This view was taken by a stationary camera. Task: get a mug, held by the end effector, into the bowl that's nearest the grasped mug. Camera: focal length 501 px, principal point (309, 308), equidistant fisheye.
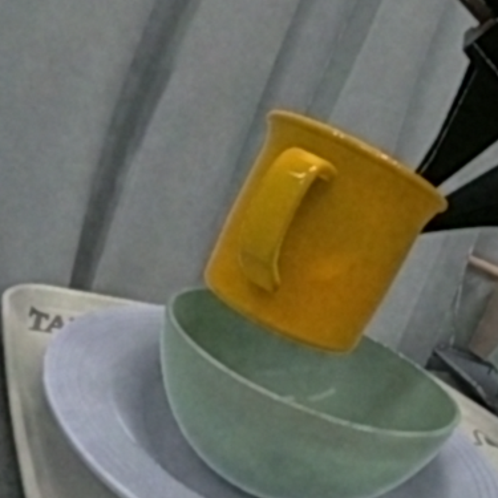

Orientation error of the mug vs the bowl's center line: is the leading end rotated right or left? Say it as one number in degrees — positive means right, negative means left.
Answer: -6

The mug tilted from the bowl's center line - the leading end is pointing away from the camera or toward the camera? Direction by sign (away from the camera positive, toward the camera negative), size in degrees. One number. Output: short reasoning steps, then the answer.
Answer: If it were straight, the mug would be seen about 76° from end-on
It's seen about 78° from end-on
Its back end leans 78 - 76 = 2° away from the camera, so its leading end points toward the camera
=> -2

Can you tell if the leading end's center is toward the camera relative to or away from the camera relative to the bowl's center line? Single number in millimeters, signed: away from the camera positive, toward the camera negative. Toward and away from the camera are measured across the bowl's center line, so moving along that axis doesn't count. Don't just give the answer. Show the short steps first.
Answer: Leading end at (278, 312), bowl at (318, 349)
Gap along the axis ≈ 11.6 mm
Pushed straight in, it lands at (268, 337)
Its miss has a component of 7.3 px toward the camera
Scale that way ≈ 0.66 px/mm
Offset = 7.3 / 0.66 = 11.1 mm
=> -11.1

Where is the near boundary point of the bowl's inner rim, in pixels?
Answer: (306, 407)

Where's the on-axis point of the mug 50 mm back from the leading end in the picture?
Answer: (334, 203)

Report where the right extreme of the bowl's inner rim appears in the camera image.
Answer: (453, 402)

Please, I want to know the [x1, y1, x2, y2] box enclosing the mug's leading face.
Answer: [203, 274, 351, 355]

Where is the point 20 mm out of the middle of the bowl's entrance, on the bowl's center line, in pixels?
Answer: (335, 308)

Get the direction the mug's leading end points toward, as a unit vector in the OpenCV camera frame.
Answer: [-0.46, 0.87, 0.18]
